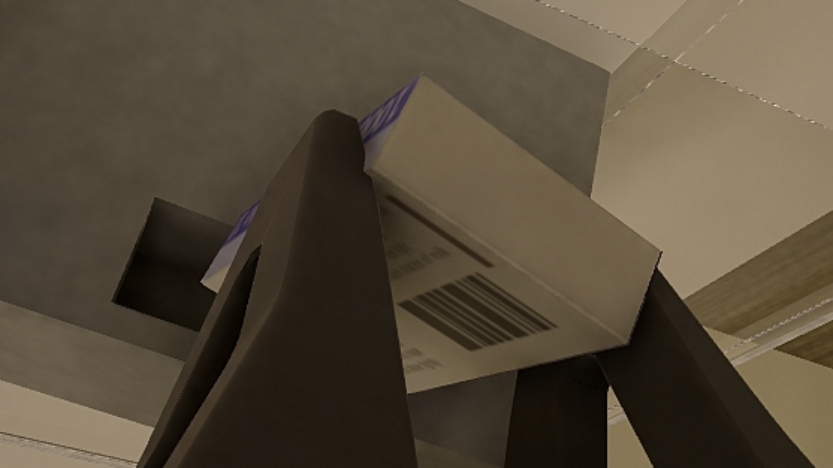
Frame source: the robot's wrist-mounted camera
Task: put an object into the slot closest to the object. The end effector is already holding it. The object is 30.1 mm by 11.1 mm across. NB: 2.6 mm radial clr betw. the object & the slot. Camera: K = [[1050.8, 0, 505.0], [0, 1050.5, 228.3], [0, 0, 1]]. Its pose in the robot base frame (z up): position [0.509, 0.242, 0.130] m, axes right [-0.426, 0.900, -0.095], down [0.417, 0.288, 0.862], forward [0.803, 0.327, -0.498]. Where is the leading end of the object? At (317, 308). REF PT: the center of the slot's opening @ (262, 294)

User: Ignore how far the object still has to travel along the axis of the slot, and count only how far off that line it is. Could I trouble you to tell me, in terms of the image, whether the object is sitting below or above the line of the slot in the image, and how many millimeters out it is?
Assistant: Below, 2.2 mm

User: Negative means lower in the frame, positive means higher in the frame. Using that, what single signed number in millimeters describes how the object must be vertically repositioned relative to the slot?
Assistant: +2.2 mm

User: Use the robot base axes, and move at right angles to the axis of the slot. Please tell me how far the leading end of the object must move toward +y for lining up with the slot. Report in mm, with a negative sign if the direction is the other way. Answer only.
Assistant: -7.0

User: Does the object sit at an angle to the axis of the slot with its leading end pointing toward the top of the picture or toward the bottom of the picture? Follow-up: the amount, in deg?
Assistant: up, 10°

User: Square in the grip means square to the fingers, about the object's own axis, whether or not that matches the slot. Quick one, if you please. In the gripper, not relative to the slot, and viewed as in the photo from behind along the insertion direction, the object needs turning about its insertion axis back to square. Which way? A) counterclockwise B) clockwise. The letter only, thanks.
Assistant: A

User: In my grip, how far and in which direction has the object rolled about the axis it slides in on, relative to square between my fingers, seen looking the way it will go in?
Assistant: 15° clockwise

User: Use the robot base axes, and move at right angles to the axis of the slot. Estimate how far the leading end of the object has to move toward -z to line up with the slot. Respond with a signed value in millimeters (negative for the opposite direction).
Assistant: 1.4

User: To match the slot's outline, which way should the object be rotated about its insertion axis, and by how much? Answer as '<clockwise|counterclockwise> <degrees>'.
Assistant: counterclockwise 9

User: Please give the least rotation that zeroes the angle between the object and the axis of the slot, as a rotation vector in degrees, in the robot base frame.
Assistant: [0, -9, 7]

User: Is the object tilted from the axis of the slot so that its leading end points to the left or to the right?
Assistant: left

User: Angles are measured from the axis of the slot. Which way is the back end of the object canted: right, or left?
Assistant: It's canted right.

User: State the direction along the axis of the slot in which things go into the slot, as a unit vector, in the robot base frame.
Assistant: [1.00, 0.00, 0.00]

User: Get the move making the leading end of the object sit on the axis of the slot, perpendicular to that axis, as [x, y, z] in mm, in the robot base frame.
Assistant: [0.0, -7.0, -1.4]

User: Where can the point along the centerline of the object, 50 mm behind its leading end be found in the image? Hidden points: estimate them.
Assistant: (511, 219)

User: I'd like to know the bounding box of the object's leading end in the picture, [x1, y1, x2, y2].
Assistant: [199, 214, 423, 399]

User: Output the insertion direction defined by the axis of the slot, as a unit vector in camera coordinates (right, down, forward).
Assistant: [-0.43, 0.42, 0.80]

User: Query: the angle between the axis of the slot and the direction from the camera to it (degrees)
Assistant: 26°

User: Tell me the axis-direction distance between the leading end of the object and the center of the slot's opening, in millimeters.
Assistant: 3.5 mm

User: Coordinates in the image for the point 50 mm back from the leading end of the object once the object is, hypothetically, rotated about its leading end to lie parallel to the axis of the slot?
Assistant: (464, 123)

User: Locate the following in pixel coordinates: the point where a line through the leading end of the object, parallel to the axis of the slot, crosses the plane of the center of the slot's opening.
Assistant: (310, 317)
